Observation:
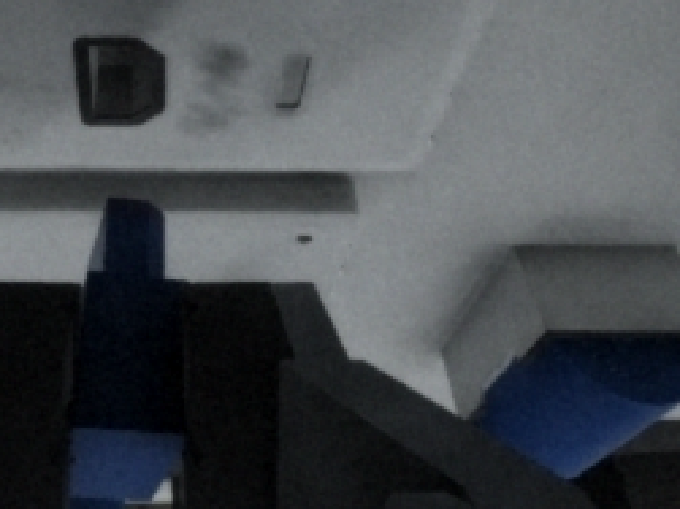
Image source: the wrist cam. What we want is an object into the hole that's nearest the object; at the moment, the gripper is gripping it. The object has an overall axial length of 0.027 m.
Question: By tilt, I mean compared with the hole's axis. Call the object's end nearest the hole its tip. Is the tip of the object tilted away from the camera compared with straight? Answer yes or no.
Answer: yes

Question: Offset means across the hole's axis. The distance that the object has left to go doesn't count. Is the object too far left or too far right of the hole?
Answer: right
